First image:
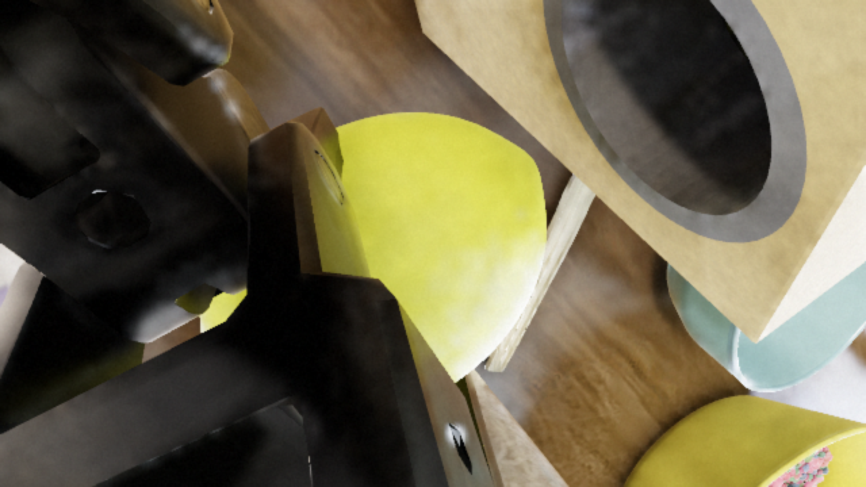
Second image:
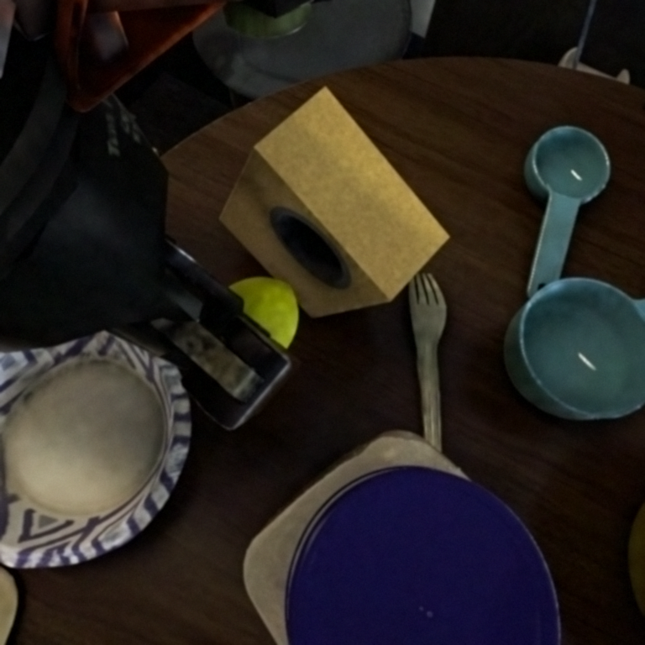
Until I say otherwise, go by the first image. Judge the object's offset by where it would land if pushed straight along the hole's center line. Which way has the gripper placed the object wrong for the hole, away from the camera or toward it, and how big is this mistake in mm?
Away from the camera, 8.3 mm.
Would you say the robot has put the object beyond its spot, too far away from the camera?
Yes
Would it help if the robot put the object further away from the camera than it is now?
No
